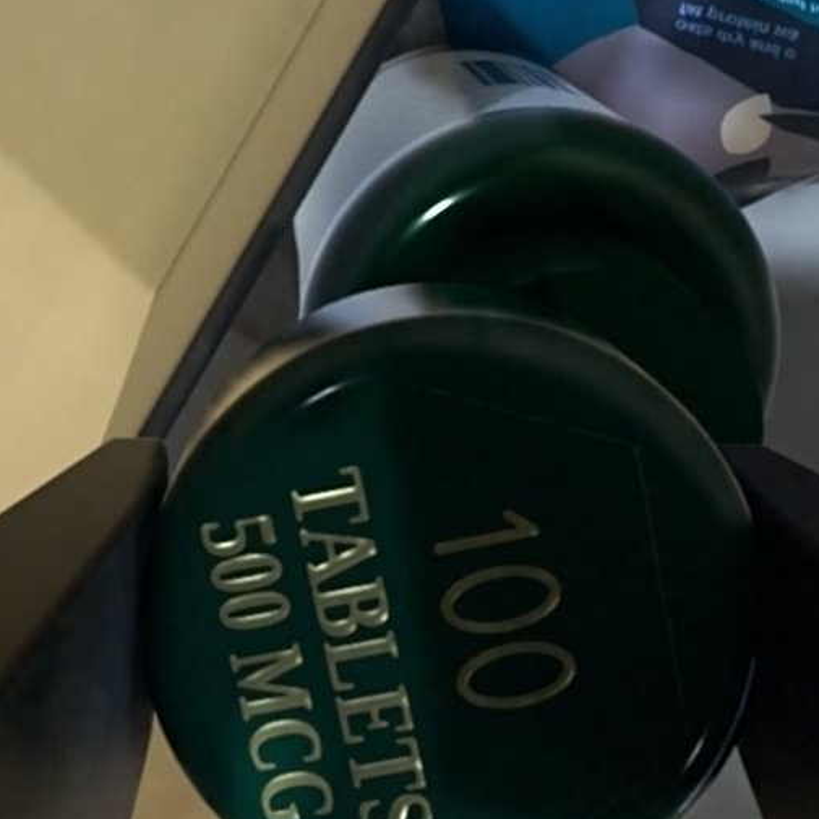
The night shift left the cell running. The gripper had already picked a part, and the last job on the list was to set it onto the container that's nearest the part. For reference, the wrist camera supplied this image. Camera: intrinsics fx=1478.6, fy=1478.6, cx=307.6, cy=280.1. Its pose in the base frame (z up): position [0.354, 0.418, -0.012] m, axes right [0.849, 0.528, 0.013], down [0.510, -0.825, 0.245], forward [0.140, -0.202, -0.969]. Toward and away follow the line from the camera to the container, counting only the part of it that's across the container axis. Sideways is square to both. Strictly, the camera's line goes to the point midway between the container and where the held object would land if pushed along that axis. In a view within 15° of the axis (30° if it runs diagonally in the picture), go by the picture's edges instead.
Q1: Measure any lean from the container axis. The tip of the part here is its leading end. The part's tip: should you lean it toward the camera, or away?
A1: toward

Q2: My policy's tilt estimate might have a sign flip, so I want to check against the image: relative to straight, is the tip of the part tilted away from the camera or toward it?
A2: The tip is tilted away from the camera.

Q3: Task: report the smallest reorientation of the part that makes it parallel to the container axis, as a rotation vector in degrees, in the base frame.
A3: [4, 4, 0]

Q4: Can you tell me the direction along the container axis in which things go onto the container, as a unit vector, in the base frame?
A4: [0.00, 0.00, -1.00]

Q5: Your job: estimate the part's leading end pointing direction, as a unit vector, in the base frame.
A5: [0.08, -0.08, -0.99]

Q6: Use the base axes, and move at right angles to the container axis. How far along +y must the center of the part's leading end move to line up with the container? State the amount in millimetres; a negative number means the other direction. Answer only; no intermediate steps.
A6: +8.5

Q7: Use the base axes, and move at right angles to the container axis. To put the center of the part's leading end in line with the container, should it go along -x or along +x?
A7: +x

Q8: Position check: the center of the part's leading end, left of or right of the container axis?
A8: left

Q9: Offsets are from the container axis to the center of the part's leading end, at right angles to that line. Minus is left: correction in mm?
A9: 14.6 mm

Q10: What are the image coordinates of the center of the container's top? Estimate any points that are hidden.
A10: [588, 440]

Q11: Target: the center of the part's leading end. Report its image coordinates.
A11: [433, 544]

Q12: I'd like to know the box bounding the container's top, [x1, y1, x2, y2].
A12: [412, 270, 763, 600]

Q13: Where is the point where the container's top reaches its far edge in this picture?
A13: [645, 590]

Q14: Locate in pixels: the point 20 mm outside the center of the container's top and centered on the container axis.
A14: [640, 533]

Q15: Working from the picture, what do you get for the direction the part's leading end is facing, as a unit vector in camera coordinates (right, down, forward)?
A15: [0.01, -0.14, 0.99]

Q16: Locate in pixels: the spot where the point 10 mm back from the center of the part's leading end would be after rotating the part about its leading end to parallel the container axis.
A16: [447, 606]

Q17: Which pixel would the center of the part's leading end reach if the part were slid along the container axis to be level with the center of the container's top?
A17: [410, 443]
